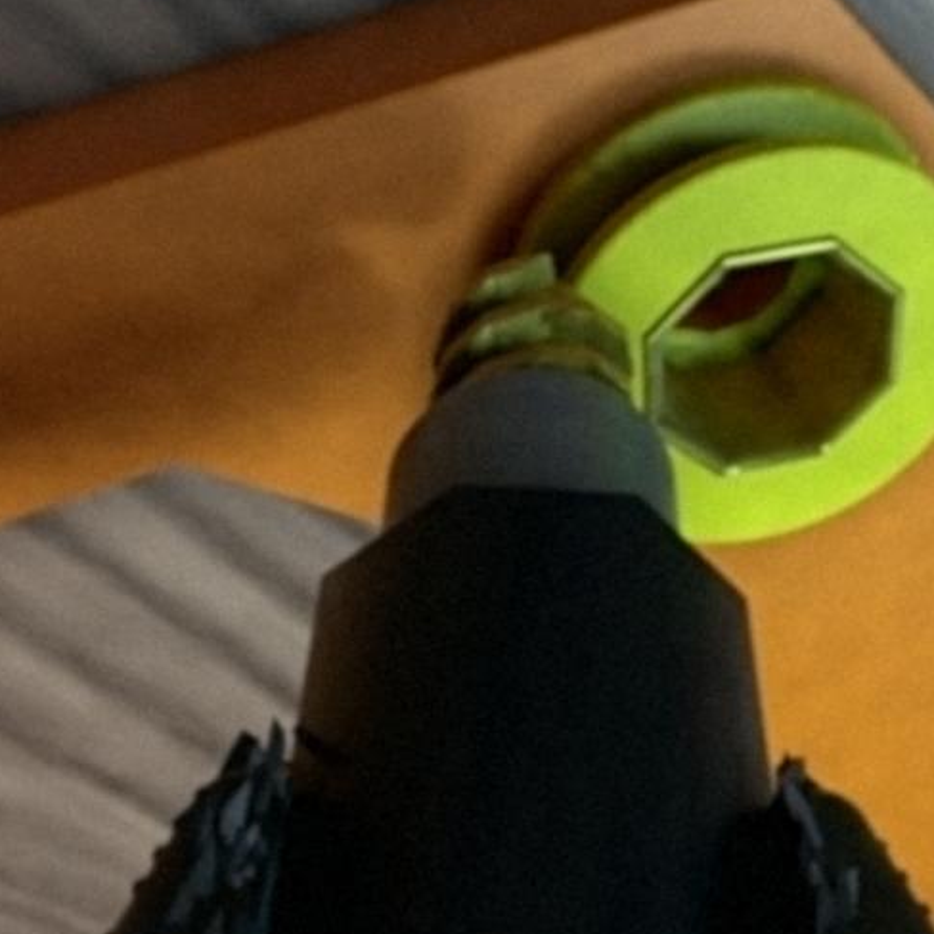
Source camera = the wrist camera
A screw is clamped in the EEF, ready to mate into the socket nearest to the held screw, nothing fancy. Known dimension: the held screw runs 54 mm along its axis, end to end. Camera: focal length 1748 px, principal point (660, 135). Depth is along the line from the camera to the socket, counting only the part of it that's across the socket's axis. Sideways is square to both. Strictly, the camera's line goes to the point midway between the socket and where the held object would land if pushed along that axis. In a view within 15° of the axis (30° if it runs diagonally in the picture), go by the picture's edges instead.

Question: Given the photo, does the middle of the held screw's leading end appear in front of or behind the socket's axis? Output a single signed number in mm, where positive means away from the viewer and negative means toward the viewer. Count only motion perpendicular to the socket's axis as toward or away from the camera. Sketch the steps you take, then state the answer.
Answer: Leading end at (534, 327), socket at (776, 362)
Gap along the axis ≈ 5.1 mm
Pushed straight in, it lands at (517, 284)
Its miss has a component of 186.4 px toward the viewer
Scale that way ≈ 11.45 px/mm
Offset = 186.4 / 11.45 = 16.3 mm
Answer: -16.3
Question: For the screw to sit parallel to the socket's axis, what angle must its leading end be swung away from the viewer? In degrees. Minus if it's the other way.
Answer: -6
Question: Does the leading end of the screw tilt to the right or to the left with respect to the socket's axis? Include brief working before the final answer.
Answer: Leading end at (534, 327)
30 mm back along its center line: (529, 681)
If it were straight, that would be at (672, 672)
The difference has a component of 130.1 px to the left
At about 20.74 px/mm, that's 130.1 / 20.74 = 6.3 mm
Its tail end leans asin(6.3 / 30) = 12° that way, so its leading end points to the right
Answer: Right
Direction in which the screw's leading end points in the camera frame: [-0.05, -0.47, 0.88]
